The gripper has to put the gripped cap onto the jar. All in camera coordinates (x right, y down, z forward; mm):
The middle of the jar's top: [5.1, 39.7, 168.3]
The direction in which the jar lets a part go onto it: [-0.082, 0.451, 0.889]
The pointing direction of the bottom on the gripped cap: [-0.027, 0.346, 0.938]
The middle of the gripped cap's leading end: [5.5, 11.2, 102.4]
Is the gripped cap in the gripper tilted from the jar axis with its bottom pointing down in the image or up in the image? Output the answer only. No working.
up
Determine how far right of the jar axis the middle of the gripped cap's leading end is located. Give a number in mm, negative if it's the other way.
-5.5
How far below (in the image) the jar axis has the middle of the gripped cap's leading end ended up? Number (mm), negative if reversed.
4.5
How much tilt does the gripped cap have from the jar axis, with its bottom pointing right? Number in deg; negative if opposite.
3
